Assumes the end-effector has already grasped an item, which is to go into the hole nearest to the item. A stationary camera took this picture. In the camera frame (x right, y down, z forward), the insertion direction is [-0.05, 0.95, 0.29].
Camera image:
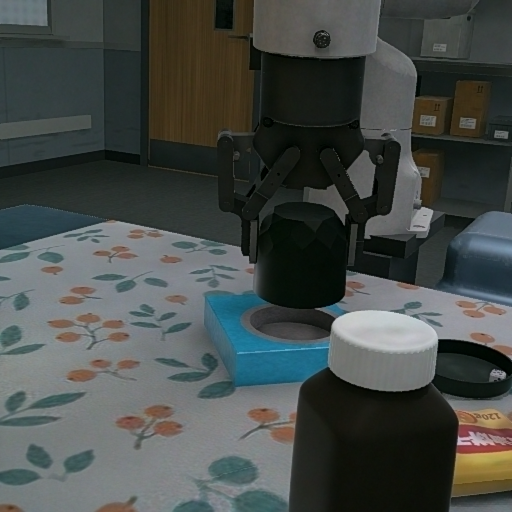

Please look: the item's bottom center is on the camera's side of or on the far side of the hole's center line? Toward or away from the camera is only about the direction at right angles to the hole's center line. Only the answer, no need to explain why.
Camera's side
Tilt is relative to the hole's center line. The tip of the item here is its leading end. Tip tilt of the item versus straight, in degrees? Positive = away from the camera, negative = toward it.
+5.0°
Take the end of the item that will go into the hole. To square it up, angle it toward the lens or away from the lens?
Toward the lens
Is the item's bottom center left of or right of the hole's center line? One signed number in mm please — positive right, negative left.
1.7
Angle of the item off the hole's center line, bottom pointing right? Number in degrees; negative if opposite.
0.4
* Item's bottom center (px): (298, 288)
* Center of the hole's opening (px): (294, 321)
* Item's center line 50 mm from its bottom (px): (302, 231)
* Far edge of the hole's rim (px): (295, 305)
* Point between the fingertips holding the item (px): (300, 261)
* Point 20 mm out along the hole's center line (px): (296, 300)
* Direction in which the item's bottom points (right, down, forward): [-0.04, 0.93, 0.37]
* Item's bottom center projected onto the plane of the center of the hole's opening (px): (296, 328)
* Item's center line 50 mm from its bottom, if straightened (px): (303, 229)
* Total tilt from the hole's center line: 5.0 degrees
